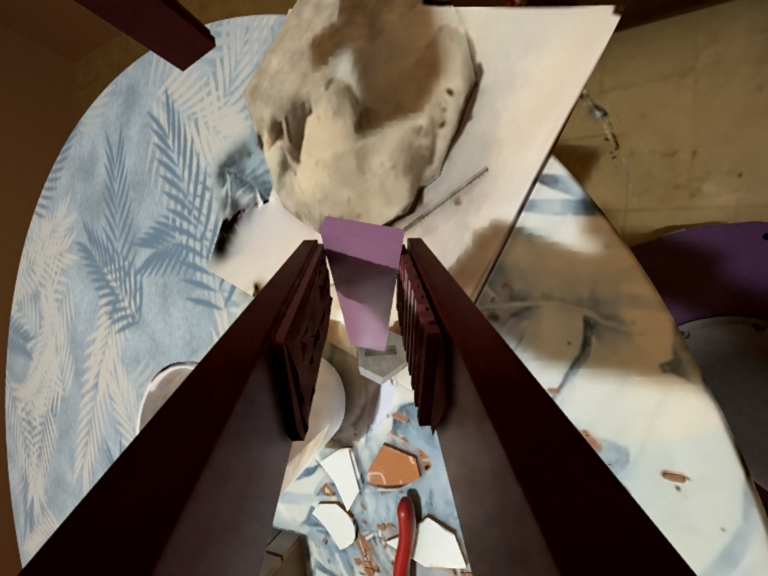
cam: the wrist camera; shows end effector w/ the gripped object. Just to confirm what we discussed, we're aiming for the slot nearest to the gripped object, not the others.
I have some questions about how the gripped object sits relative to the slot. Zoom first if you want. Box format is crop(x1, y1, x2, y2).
crop(330, 280, 430, 380)
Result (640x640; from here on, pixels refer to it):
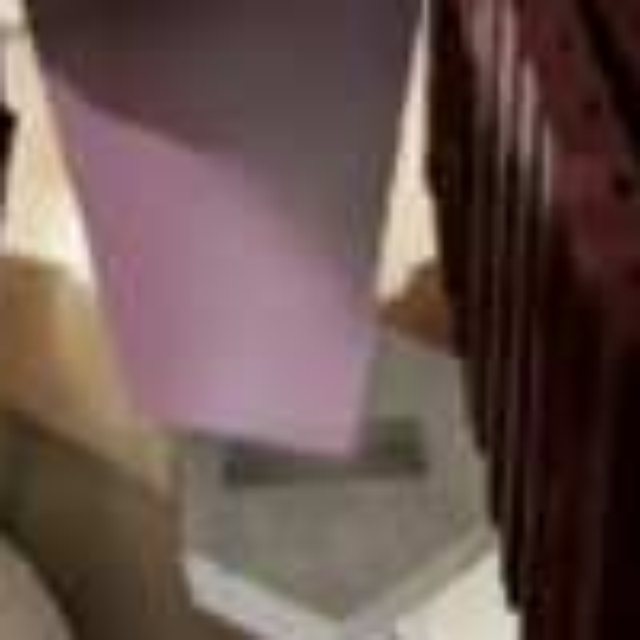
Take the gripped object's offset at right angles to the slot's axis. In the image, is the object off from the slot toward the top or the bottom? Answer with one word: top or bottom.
bottom
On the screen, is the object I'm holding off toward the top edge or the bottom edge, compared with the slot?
bottom
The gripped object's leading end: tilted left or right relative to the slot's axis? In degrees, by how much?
0°
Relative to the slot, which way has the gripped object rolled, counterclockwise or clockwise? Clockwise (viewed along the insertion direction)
Clockwise
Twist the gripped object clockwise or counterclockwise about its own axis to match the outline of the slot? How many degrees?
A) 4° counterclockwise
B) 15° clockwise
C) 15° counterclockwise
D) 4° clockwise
C
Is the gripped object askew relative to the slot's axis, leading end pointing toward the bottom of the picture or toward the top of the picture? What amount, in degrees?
0°
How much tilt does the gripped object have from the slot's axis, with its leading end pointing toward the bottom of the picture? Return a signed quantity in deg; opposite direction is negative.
0
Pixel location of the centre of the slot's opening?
(325, 452)
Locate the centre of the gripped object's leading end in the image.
(246, 409)
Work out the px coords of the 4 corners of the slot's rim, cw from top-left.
(222, 428), (423, 414), (429, 475), (225, 490)
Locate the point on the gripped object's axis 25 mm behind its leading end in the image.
(242, 322)
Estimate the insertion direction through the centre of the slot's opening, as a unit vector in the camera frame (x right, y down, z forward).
[-0.03, 0.44, 0.90]
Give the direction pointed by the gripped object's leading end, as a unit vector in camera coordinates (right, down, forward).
[-0.04, 0.45, 0.89]
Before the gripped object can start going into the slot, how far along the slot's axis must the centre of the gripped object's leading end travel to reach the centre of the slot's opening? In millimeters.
Unclear when looking along the axis: probably 11 to 31 mm. A look from the side would settle it.
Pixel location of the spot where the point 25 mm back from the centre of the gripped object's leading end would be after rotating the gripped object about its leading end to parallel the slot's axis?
(240, 324)
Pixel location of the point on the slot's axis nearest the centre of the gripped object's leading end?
(332, 383)
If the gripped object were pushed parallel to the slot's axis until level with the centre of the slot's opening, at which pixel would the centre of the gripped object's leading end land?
(251, 475)
